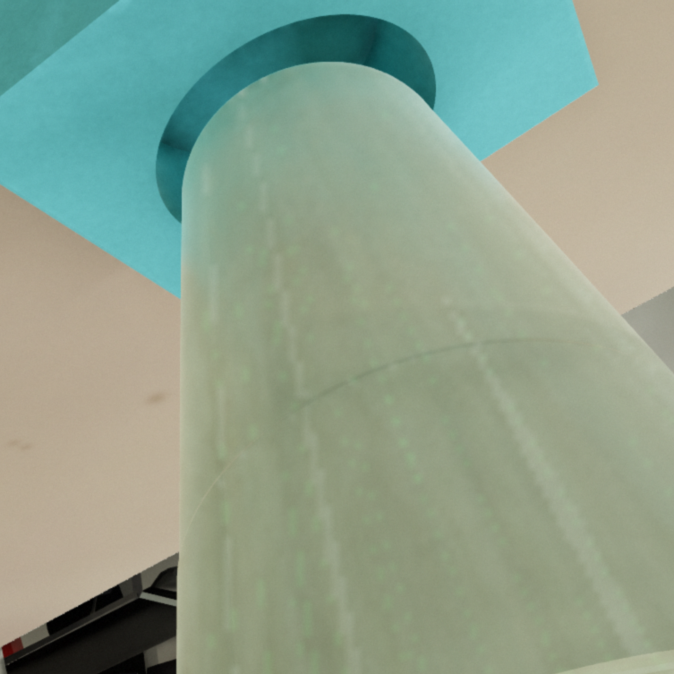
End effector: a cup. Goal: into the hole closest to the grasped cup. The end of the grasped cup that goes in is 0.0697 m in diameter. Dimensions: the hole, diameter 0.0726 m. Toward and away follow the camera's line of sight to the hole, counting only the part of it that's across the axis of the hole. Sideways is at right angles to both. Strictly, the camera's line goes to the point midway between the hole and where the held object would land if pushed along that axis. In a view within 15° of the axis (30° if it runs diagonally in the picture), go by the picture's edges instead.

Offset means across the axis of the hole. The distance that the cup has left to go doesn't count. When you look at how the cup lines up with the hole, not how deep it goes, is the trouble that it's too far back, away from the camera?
Yes

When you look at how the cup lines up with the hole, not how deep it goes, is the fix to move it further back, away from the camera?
No

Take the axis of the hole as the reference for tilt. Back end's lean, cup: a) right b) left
b

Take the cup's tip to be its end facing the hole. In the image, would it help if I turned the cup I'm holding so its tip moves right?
No

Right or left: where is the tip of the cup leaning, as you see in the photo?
right

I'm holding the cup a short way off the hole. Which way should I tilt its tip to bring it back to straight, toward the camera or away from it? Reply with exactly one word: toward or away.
toward

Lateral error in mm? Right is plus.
-1.6 mm

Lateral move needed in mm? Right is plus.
1.6 mm
